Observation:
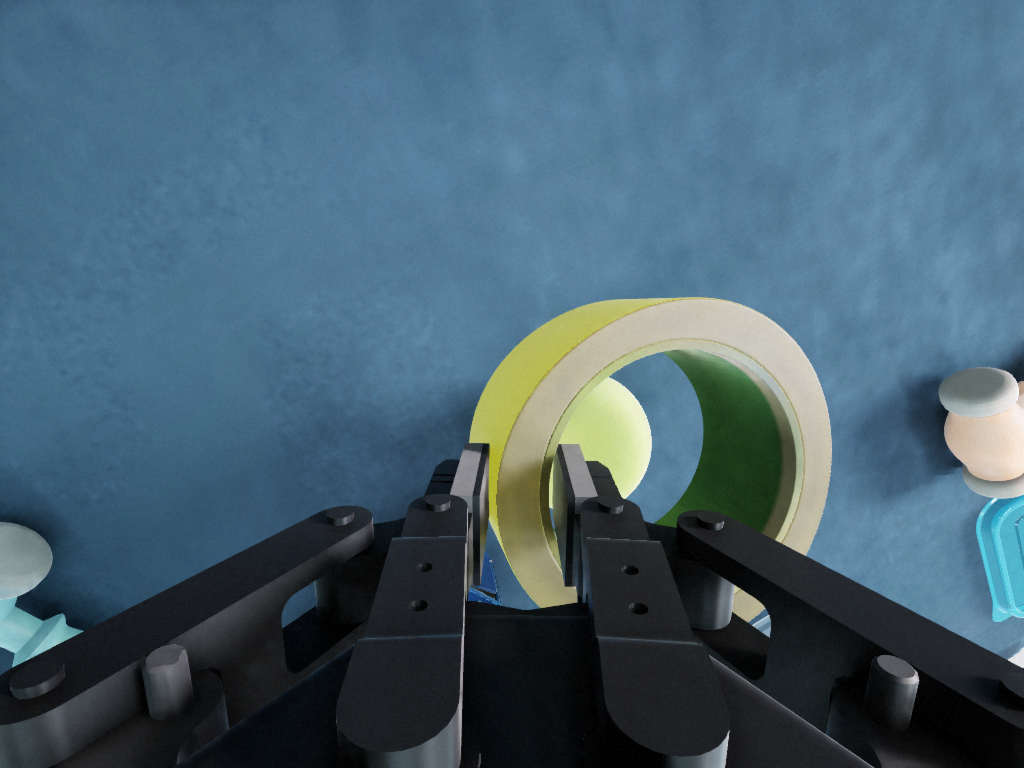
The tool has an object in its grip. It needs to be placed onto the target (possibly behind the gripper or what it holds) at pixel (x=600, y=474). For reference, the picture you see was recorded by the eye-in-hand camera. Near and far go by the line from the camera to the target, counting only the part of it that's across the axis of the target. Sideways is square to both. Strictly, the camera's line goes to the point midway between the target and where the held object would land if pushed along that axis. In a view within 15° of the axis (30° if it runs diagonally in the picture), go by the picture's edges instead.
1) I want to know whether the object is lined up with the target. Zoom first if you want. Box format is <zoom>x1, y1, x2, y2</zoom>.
<zoom>400, 270, 830, 700</zoom>
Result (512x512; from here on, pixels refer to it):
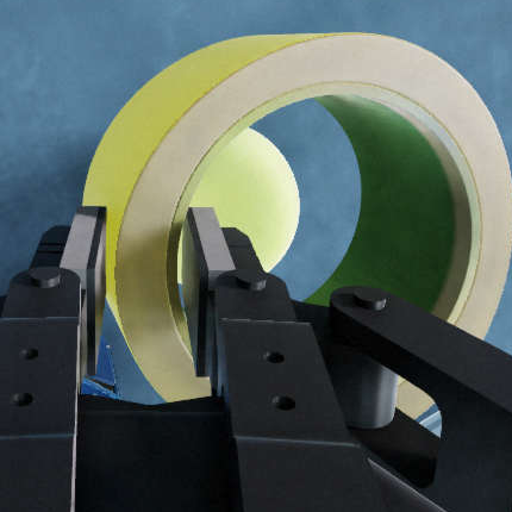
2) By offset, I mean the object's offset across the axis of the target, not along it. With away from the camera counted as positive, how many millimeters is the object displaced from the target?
-19 mm
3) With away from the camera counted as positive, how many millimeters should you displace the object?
19 mm
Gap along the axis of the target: 1.4 cm
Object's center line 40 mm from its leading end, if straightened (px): [304, 268]
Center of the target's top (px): [238, 243]
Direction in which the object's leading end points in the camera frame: [-0.22, -0.14, 0.97]
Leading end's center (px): [250, 203]
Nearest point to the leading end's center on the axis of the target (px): [253, 264]
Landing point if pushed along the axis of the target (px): [235, 185]
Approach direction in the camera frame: [-0.17, -0.31, 0.94]
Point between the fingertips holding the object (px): [145, 257]
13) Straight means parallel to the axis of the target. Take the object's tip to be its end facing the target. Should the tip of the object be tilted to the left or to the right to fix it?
The tip should be tilted to the right.
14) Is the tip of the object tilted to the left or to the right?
The tip is tilted to the left.
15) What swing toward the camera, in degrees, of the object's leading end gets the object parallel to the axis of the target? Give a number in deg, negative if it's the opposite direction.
6
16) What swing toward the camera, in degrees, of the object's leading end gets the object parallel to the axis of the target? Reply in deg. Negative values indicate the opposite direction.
6
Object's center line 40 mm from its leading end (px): [313, 241]
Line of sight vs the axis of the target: 33°
